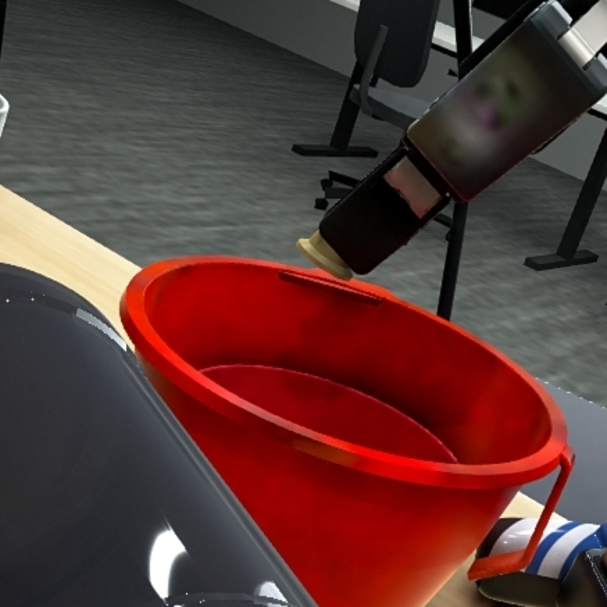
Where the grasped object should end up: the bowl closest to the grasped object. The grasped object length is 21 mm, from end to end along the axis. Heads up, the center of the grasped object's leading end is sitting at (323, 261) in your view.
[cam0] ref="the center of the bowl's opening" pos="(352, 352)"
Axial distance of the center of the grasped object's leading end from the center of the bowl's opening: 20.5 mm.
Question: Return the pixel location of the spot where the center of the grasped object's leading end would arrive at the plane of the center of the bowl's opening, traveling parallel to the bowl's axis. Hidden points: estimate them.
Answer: (304, 318)
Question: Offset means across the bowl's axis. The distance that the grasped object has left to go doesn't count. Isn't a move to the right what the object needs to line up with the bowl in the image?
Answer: Yes
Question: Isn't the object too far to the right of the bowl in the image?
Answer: No
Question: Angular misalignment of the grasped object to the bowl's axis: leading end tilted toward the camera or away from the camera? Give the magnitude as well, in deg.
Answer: toward, 4°
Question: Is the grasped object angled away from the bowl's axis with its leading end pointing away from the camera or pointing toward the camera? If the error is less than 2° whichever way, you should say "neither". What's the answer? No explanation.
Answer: toward
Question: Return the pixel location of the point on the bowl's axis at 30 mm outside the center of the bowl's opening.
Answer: (383, 266)
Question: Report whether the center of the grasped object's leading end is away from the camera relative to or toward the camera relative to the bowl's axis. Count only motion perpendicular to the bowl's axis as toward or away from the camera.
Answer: away
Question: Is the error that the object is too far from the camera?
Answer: Yes
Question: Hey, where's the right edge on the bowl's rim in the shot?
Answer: (551, 421)
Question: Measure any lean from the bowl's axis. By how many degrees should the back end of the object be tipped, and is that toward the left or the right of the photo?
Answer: 15°, toward the left.
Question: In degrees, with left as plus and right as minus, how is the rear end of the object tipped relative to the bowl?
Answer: -15°
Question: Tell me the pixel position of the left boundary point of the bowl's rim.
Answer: (150, 281)
